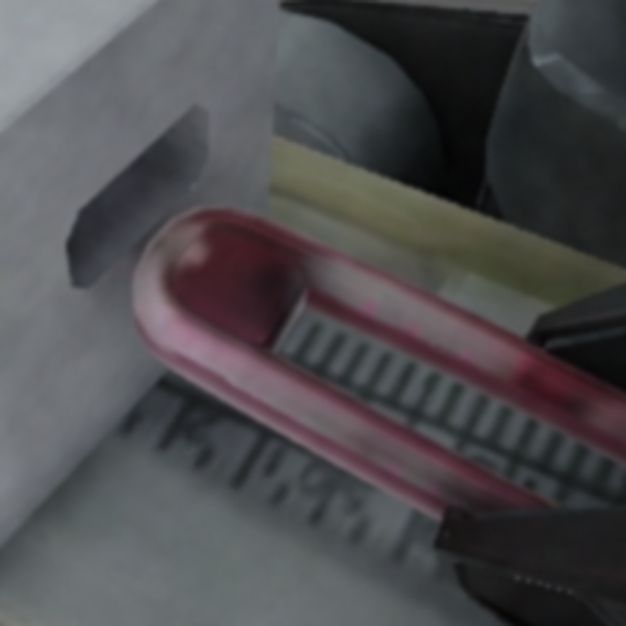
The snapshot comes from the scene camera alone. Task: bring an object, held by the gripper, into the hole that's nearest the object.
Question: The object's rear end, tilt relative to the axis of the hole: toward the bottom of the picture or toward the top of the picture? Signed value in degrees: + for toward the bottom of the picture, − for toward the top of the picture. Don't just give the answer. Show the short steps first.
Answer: Leading end at (149, 254)
50 mm back along its center line: (592, 486)
If it were straight, that would be at (578, 509)
The difference has a component of 26.9 px toward the top of the picture
At about 10.7 px/mm, that's 26.9 / 10.7 = 2.5 mm
Its rear end leans asin(2.5 / 50) = 3° that way, so its leading end points toward the bottom of the picture
Final answer: -3
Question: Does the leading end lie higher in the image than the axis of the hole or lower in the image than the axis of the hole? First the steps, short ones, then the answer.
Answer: Leading end at (149, 254), hole at (141, 196)
Gap along the axis ≈ 2.3 mm
Pushed straight in, it lands at (132, 244)
Its miss has a component of 45.9 px toward the bottom of the picture
Scale that way ≈ 9.5 px/mm
Offset = 45.9 / 9.5 = 4.8 mm
Final answer: lower
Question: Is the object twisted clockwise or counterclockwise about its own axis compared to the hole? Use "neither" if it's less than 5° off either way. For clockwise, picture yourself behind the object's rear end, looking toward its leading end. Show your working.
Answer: Across its leading end, its midline runs from (121, 294) to (176, 216)
Matched to the hole, that would run from (121, 290) to (176, 219)
So it's rolled about 7° counterclockwise
Final answer: counterclockwise
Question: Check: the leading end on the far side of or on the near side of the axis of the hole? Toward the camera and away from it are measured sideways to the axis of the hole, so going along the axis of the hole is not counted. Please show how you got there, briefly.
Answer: Leading end at (149, 254), hole at (141, 196)
Gap along the axis ≈ 2.3 mm
Pushed straight in, it lands at (132, 244)
Its miss has a component of 16.9 px to the far side
Scale that way ≈ 4.16 px/mm
Offset = 16.9 / 4.16 = 4.1 mm
Final answer: far side
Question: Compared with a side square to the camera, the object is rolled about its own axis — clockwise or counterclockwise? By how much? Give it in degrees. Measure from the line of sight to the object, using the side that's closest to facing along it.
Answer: clockwise, 27°
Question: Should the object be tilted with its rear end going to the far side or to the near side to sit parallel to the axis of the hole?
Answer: near side
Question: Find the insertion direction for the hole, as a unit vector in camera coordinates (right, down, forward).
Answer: [-0.78, -0.46, 0.42]
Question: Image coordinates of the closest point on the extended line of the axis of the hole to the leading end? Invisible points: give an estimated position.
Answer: (158, 206)
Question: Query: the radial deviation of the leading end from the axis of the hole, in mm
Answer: 6.3 mm
